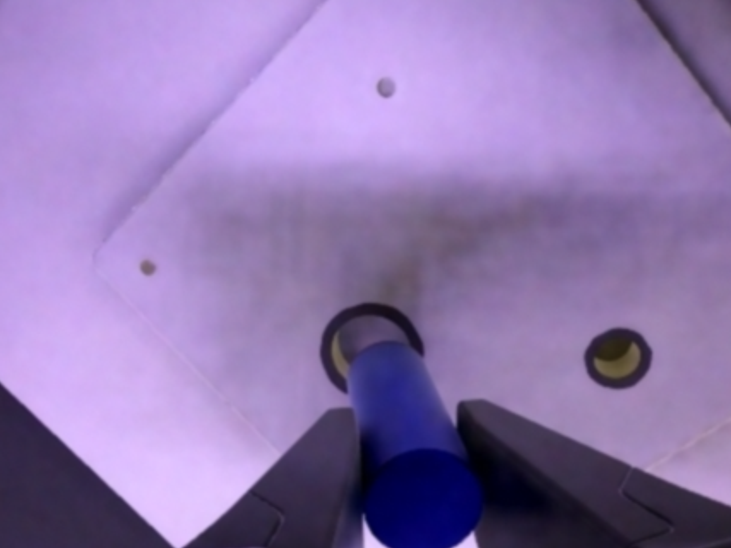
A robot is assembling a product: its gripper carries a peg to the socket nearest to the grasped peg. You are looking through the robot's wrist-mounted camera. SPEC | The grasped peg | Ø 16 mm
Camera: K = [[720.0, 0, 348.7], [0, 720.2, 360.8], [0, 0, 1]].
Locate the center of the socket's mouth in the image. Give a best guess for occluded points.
(371, 354)
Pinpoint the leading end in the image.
(387, 379)
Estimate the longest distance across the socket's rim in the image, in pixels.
82
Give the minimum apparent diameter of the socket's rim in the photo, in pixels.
75
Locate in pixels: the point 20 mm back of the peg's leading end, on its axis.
(398, 418)
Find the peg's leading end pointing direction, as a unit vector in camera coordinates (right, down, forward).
[-0.05, -0.31, 0.95]
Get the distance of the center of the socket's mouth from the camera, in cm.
15.1 cm
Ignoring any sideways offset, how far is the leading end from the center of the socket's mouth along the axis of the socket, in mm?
9.9 mm
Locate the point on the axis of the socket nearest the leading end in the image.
(364, 372)
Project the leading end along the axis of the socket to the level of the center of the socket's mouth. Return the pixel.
(393, 360)
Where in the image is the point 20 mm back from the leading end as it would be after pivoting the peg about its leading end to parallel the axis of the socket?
(373, 425)
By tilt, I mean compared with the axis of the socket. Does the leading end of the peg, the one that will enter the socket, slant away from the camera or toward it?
away
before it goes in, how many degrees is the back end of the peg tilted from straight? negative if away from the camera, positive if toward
+8°
